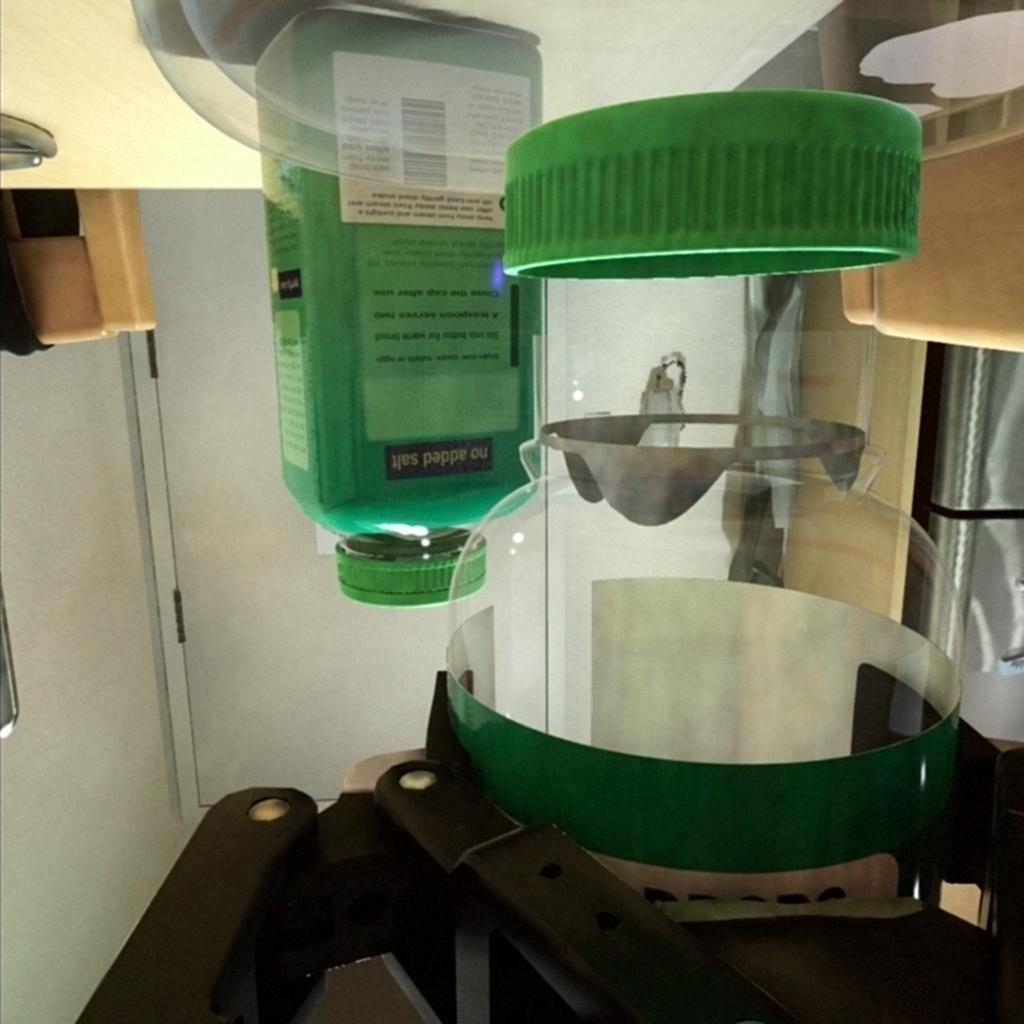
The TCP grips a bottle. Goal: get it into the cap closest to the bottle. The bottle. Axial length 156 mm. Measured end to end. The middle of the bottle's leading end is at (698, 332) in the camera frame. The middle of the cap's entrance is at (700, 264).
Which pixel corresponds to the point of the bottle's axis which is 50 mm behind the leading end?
(689, 642)
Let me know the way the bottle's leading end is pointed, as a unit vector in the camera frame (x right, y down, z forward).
[-0.02, -0.98, -0.20]
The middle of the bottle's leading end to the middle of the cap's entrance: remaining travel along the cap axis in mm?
10 mm
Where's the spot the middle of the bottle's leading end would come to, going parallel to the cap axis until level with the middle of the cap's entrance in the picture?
(700, 264)
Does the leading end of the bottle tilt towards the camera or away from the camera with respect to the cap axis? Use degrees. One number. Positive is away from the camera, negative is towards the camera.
1
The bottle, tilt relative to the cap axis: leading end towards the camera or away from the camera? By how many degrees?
away, 1°
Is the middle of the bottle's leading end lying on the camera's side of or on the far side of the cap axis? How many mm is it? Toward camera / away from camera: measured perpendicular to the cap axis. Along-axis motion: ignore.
Can't tell exactly from this view: somewhere between 3 mm to the camera's side and 8 mm to the far side. I'd look again from closer, or from another side.
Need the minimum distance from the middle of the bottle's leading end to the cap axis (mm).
0 mm
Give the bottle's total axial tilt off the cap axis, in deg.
1°
